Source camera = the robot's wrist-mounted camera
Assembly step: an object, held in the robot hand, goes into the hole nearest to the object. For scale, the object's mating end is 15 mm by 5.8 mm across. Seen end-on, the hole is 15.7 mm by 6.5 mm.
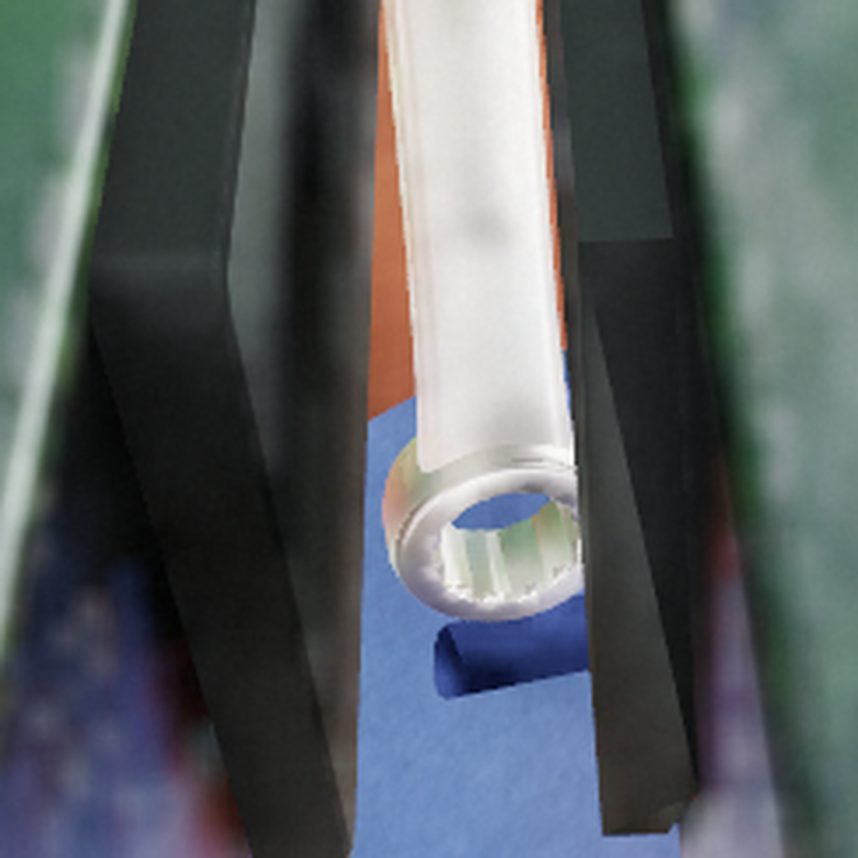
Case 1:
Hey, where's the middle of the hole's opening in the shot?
(540, 641)

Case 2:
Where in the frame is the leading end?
(507, 591)

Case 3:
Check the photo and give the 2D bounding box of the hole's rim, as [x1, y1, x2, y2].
[433, 581, 653, 702]

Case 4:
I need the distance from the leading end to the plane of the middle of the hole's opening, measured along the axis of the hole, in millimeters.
9 mm

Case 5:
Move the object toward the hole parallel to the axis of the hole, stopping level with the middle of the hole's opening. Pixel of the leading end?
(546, 688)

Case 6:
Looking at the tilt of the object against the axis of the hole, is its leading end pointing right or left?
left

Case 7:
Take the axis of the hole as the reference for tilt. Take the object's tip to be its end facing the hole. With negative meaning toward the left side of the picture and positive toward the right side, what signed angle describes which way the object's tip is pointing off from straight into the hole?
-11.3°

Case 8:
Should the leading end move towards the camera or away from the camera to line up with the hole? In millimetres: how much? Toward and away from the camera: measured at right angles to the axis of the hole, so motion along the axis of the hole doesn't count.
away, 4 mm

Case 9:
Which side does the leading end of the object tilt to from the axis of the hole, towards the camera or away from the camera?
away

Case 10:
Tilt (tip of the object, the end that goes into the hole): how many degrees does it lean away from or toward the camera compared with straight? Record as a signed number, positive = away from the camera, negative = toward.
8.2°

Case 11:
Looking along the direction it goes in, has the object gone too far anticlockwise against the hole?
Yes
